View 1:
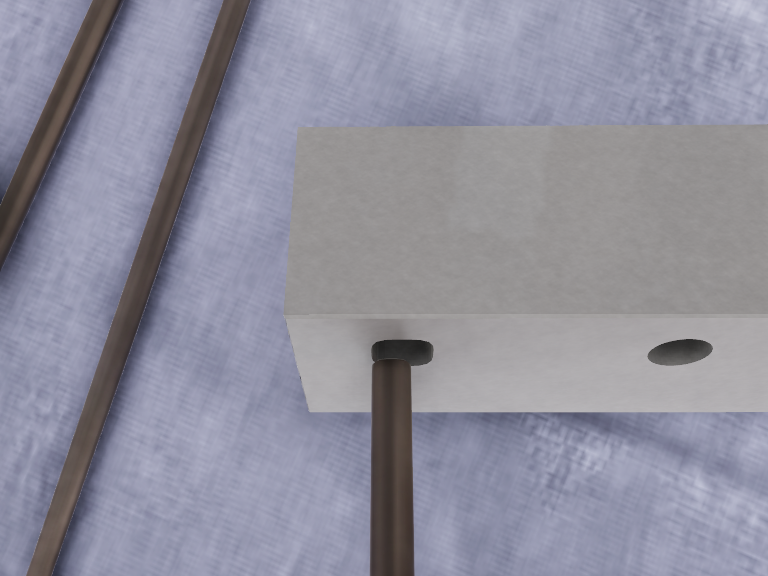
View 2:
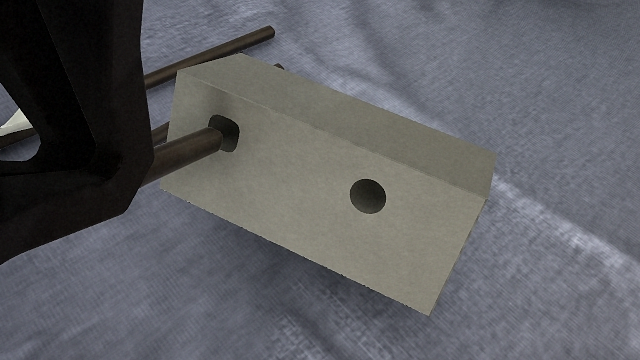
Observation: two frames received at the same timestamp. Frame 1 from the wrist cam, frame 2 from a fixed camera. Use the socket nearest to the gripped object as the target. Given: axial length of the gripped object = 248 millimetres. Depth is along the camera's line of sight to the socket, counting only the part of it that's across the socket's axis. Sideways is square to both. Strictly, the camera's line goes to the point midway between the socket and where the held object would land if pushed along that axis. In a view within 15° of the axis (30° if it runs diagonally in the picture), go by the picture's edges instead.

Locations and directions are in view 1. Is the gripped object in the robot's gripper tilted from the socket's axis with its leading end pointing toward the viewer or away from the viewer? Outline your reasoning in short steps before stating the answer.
If it were straight, the gripped object would be seen about 66° from end-on
It's seen about 62° from end-on
Its back end leans 66 - 62 = 4° toward the viewer, so its leading end points away from the viewer
=> Away
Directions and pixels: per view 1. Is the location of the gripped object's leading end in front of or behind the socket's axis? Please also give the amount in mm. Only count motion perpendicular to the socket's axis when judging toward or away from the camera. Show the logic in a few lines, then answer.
View 1: leading end at (391, 365), socket at (402, 353)
View 2: leading end at (213, 138), socket at (222, 133)
Let g be the gap along the axis, d the offset away from view 1's camera, and s the offset to the right in view 1
s ≈ -1.8 mm
In view 1 it looks 2.0 mm out along the axis: 0.9 g + 0.43 d = 2.0
In view 2 it looks 0.1 mm across the axis (down is positive): 0.7 d + 0.71 s = 0.1
Solving: g = 1.3 mm, d = 2.0 mm
=> 2.0 mm behind
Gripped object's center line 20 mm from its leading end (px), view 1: (391, 486)
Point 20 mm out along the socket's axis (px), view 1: (403, 476)
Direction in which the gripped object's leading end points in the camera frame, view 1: [0.00, -0.83, 0.55]
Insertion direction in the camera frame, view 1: [0.00, -0.87, 0.50]
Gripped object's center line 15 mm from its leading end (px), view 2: (183, 151)
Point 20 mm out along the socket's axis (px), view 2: (180, 155)
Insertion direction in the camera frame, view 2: [0.35, -0.35, 0.87]
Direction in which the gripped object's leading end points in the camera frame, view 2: [0.33, -0.29, 0.90]
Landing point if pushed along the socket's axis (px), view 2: (216, 137)
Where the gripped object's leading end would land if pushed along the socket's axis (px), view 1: (391, 358)
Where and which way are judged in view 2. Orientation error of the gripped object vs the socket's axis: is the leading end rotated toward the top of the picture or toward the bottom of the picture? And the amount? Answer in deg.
2° down
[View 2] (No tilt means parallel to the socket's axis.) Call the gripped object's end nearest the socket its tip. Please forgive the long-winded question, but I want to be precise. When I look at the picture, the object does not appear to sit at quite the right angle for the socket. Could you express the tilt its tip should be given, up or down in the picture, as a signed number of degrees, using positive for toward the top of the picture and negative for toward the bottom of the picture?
+2°
